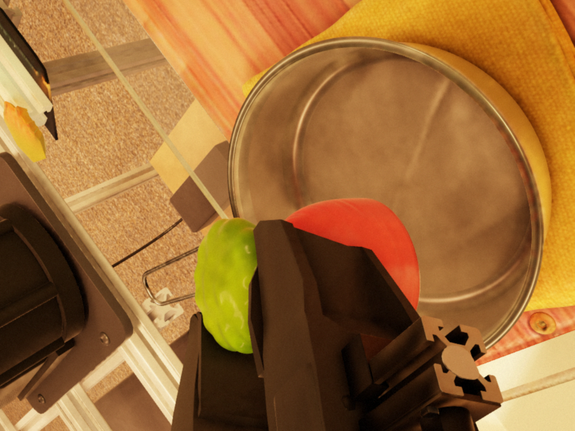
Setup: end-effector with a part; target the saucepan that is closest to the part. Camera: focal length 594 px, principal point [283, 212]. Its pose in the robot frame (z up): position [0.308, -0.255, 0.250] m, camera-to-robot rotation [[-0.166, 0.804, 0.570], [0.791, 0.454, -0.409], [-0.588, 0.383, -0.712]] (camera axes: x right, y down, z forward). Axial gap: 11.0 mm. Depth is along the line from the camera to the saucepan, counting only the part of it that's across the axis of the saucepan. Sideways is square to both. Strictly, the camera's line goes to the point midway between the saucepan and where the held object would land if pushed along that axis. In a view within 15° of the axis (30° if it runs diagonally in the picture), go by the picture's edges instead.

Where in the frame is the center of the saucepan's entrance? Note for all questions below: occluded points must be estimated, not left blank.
[362, 220]
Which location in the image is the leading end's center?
[369, 270]
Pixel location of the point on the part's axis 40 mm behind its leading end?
[233, 288]
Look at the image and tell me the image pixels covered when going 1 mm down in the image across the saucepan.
3.7
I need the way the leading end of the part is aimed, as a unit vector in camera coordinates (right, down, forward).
[0.83, -0.04, 0.56]
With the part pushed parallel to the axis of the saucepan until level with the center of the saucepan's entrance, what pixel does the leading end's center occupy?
[389, 251]
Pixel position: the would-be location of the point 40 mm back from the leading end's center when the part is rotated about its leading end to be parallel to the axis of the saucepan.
[277, 356]
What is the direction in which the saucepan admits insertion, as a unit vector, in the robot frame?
[0.00, 0.00, -1.00]
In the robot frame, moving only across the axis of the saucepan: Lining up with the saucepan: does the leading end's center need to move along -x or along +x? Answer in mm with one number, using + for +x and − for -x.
-5.1
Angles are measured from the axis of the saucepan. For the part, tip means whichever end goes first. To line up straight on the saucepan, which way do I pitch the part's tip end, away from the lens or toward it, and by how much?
Away from the lens, 2.8°
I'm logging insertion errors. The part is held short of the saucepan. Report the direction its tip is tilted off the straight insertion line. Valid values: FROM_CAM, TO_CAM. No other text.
TO_CAM
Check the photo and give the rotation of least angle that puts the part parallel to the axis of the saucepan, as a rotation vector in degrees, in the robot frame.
[-24, 8, 0]
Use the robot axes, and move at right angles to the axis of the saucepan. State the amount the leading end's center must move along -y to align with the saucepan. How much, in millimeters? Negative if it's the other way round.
10.0
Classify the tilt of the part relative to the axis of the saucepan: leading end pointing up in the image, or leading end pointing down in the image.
Down
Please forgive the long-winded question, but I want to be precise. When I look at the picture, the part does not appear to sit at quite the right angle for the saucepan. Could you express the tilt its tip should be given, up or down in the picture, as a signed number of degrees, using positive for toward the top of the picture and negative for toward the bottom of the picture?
+25.6°
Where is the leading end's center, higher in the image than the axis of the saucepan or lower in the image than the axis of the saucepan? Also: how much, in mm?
Lower, 11.2 mm
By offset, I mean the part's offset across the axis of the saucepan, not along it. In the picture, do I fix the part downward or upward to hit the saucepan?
Fix it upward in the picture.
